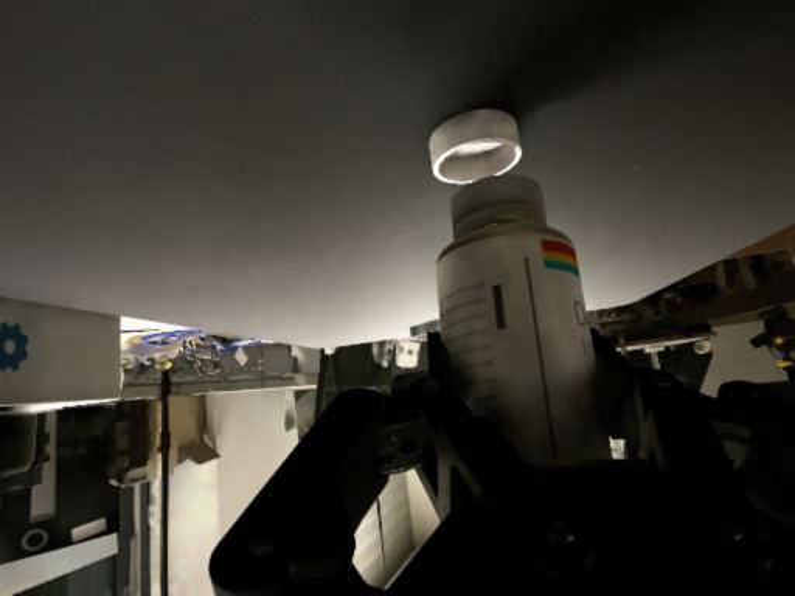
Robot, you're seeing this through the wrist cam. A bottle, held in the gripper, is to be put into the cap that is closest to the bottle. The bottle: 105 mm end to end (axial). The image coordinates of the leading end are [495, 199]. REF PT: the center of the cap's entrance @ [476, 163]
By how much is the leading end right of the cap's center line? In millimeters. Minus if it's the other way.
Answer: 5
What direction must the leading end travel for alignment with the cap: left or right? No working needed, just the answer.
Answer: Left
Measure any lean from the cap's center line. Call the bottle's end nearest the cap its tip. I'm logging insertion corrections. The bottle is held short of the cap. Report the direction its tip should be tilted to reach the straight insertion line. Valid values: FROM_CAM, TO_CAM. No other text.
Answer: TO_CAM
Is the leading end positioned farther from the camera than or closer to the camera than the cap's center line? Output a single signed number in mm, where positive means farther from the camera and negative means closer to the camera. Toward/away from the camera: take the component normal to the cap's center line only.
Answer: -21
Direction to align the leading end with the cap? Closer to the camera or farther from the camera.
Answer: Farther
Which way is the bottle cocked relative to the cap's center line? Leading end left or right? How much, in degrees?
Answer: Right, 2.5°
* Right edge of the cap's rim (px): [516, 154]
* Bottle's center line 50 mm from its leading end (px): [511, 324]
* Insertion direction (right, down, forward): [-0.12, -0.97, 0.19]
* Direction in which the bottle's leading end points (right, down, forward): [-0.05, -0.95, 0.31]
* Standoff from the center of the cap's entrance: 27 mm
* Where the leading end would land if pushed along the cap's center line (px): [484, 137]
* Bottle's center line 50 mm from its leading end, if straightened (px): [517, 326]
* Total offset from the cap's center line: 22 mm
